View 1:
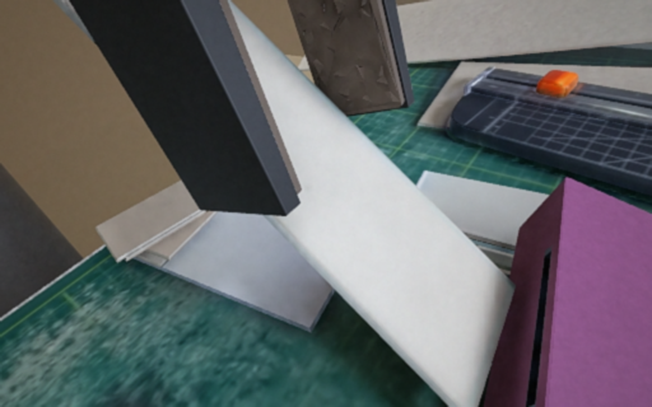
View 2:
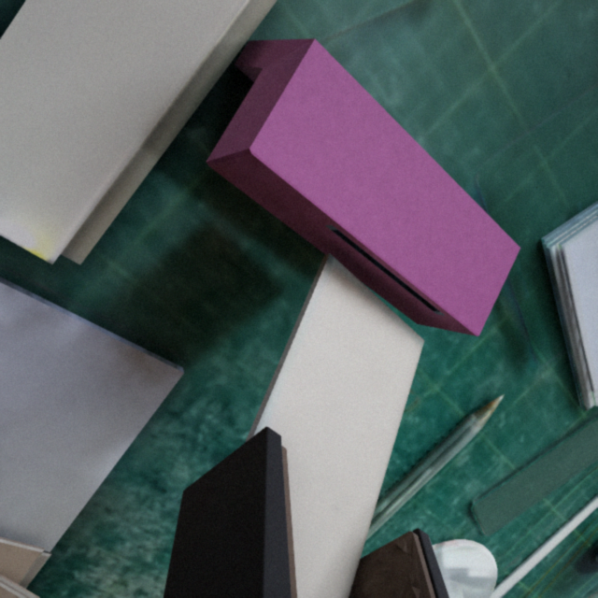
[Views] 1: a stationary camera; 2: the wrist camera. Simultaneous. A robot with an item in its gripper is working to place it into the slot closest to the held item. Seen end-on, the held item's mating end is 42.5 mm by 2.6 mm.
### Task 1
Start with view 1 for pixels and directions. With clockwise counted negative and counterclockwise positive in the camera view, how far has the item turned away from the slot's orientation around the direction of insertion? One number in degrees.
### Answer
+3°

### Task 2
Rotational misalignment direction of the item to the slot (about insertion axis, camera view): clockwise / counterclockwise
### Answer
counterclockwise

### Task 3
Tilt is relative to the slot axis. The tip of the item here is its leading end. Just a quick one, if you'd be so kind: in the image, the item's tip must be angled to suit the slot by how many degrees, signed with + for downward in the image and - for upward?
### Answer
-17°

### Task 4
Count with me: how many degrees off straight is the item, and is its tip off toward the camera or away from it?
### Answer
12 degrees, away from the camera.

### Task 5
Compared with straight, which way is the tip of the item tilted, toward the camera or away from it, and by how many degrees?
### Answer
Away from the camera, 12°

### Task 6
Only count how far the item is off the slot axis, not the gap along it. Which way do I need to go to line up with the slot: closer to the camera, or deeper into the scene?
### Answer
Closer to the camera.

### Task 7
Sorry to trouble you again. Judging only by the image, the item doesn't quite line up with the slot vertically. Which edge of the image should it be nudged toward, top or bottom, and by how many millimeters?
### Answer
Top, 10.9 mm

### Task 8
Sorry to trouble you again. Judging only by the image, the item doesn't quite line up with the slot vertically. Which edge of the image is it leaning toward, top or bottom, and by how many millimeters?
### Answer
Bottom, 10.9 mm

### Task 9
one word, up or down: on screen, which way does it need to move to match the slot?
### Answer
up
